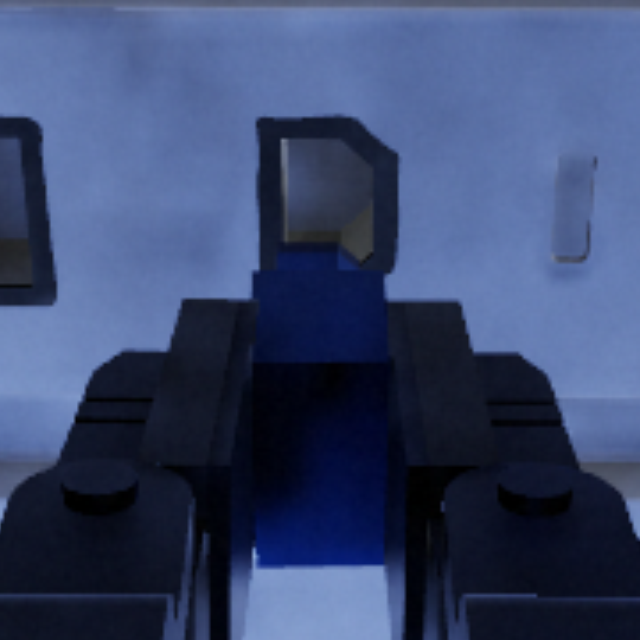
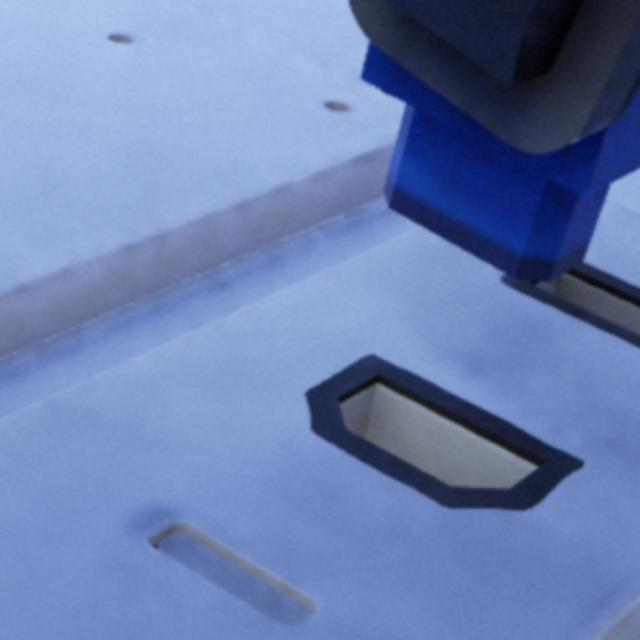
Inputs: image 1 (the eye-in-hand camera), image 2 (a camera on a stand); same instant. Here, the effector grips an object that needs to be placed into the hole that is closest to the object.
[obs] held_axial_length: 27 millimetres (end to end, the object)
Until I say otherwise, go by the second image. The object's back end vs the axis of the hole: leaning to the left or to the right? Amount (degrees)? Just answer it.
right, 3.6 degrees
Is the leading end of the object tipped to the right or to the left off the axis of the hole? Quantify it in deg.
left, 3.6 degrees
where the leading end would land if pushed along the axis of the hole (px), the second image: (431, 433)
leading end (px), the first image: (319, 316)
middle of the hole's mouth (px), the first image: (326, 213)
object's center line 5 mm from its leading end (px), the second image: (492, 177)
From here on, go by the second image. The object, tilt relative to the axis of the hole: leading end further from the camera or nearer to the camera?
further
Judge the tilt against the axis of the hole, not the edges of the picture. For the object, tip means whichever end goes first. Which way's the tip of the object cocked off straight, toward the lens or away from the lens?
Away
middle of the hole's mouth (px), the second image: (430, 435)
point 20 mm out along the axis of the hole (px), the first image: (322, 314)
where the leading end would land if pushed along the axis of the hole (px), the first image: (323, 214)
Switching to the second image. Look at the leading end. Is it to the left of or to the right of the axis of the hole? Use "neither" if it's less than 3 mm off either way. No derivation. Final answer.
neither
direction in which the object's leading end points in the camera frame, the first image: [-0.02, -0.40, 0.92]
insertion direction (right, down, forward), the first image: [0.00, -0.47, 0.88]
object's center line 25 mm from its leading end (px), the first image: (319, 455)
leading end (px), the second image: (476, 229)
